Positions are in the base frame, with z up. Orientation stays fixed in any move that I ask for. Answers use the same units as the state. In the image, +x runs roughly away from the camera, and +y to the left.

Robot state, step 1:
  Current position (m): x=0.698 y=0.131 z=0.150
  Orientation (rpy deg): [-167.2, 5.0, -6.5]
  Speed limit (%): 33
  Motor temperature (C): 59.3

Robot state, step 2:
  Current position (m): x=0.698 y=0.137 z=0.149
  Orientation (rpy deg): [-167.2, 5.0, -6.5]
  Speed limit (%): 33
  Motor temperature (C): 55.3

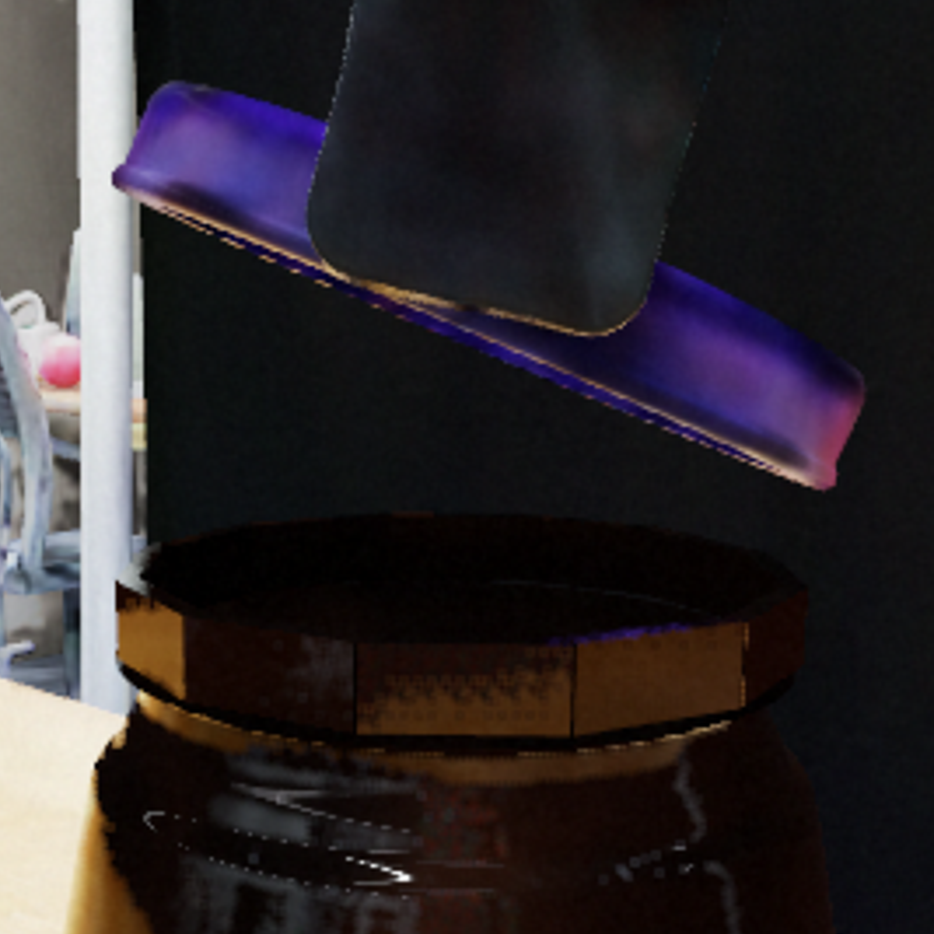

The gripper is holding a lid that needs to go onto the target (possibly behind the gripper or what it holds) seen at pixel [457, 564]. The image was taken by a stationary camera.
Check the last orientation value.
[-167.2, 5.0, -6.5]
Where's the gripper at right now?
x=0.698 y=0.137 z=0.149
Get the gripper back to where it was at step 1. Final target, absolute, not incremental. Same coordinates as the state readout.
x=0.698 y=0.131 z=0.150
